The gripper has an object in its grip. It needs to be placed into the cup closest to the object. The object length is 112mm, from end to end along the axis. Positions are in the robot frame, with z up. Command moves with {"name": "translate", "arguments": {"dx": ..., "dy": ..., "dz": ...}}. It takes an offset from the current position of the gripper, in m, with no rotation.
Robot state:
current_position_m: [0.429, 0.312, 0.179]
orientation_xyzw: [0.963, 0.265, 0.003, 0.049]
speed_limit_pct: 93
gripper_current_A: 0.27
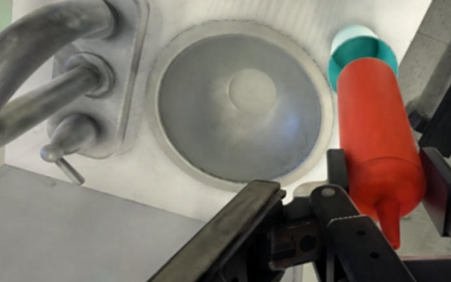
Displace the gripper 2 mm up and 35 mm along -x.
{"name": "translate", "arguments": {"dx": -0.035, "dy": 0.000, "dz": 0.002}}

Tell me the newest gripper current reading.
0.27 A
